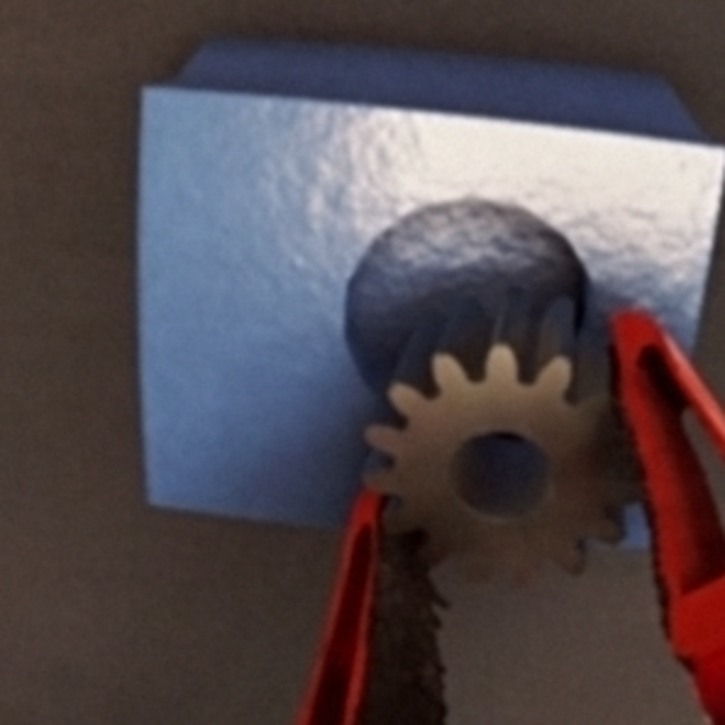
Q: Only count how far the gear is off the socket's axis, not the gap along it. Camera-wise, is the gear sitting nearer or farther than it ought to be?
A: farther
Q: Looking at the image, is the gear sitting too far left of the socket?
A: No
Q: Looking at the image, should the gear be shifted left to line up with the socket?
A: Yes
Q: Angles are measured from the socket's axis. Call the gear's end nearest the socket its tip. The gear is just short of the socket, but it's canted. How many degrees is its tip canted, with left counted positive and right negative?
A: -8°
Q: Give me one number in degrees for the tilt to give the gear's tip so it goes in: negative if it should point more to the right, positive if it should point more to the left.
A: +8°
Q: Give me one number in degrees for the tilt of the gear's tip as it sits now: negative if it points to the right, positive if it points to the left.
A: -8°
